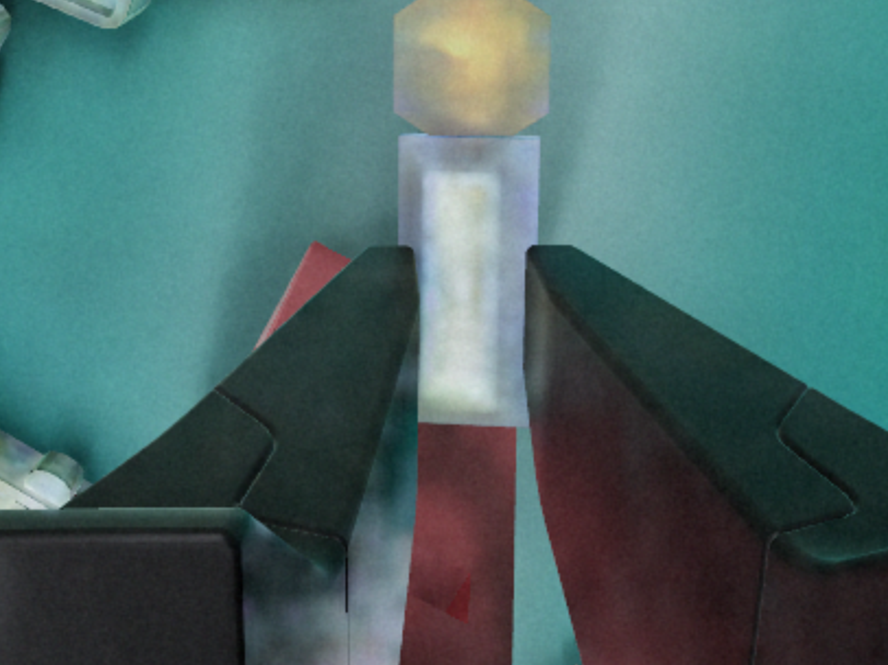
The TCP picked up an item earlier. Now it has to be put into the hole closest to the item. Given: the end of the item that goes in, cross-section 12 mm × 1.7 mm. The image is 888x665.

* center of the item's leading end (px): [465, 421]
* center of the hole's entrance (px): [383, 553]
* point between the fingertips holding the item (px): [460, 304]
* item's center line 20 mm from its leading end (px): [467, 200]
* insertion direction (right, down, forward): [-0.46, 0.85, 0.24]
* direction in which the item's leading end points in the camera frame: [0.00, 0.99, 0.14]
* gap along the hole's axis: 15.2 mm
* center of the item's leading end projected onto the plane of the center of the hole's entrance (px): [385, 553]
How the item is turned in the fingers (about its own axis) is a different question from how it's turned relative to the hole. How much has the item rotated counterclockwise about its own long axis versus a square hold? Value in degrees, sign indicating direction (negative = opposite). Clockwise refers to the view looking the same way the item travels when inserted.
-7
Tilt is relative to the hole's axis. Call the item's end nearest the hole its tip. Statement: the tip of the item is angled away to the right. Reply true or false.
true
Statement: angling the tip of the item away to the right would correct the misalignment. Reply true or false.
false
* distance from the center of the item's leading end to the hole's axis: 0.2 mm
